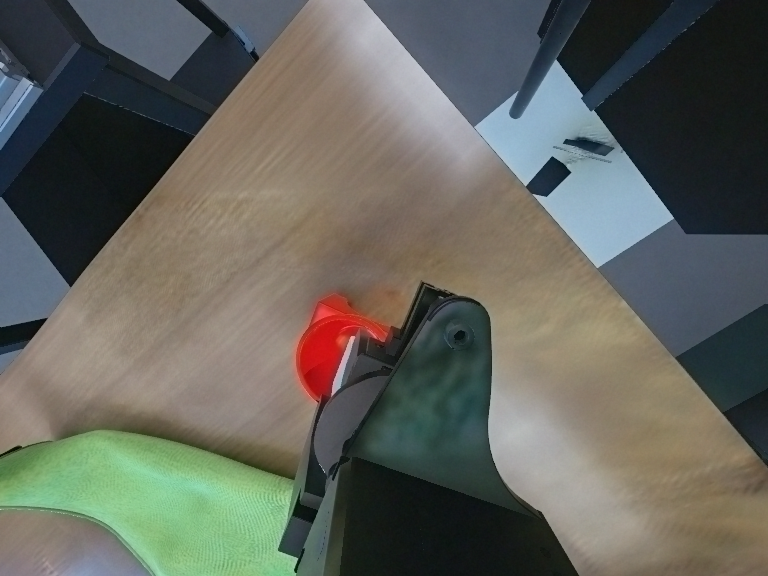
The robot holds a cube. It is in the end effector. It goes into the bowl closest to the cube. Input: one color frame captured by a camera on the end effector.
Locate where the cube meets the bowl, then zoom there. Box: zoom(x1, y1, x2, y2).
zoom(230, 200, 530, 500)
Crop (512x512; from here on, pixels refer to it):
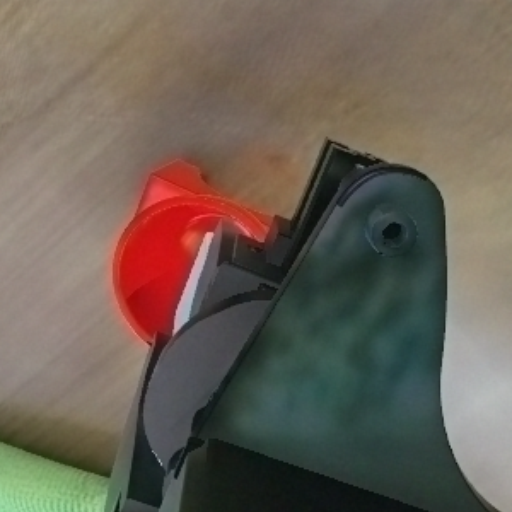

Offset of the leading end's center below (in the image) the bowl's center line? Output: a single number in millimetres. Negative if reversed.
-3.1

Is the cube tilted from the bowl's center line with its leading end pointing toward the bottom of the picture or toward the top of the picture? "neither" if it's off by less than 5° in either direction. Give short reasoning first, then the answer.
Leading end at (236, 286)
10 mm back along its center line: (238, 304)
If it were straight, that would be at (226, 302)
The difference has a component of 1.7 px toward the bottom of the picture
At about 4.11 px/mm, that's 1.7 / 4.11 = 0.4 mm
Its tail end leans asin(0.4 / 10) = 2° that way, so its leading end points toward the top of the picture
=> neither

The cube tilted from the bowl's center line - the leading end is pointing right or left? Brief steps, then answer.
Leading end at (236, 286)
10 mm back along its center line: (238, 304)
If it were straight, that would be at (226, 302)
The difference has a component of 11.4 px right
At about 4.22 px/mm, that's 11.4 / 4.22 = 2.7 mm
Its tail end leans asin(2.7 / 10) = 16° that way, so its leading end points left
=> left

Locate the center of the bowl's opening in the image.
(194, 282)

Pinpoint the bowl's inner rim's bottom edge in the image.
(195, 357)

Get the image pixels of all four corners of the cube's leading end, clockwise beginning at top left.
(206, 229), (297, 259), (264, 341), (174, 313)

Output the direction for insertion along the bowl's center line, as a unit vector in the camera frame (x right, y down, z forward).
[0.18, -0.15, 0.97]

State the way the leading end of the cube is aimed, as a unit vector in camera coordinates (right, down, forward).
[-0.09, -0.19, 0.98]

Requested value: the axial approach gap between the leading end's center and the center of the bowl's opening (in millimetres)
8.3

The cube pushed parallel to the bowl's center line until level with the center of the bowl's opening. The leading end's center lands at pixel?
(243, 274)

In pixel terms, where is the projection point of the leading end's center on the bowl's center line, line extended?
(184, 294)
